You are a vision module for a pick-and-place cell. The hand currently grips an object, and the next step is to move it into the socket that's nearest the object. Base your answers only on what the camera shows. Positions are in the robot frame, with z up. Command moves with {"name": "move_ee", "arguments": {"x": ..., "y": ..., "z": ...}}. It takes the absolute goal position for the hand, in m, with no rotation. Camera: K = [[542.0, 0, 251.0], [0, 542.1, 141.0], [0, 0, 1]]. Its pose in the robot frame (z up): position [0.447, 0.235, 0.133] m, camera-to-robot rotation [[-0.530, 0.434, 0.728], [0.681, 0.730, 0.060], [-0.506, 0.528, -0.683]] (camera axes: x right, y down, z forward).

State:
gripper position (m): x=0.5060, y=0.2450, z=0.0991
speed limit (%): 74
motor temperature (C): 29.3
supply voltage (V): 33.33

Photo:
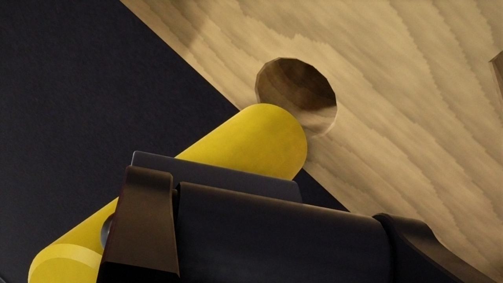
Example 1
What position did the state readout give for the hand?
x=0.5060, y=0.2450, z=0.0991
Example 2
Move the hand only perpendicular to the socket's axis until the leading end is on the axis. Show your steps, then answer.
Now at x=0.5060, y=0.2450, z=0.0991
Move by x=-0.0082, y=-0.0027, z=0.0000
x: 0.5060 - 0.0082 = 0.4978
y: 0.2450 - 0.0027 = 0.2423
z: 0.0991 + 0.0000 = 0.0991
Answer: {"name": "move_ee", "arguments": {"x": 0.4978, "y": 0.2423, "z": 0.0991}}
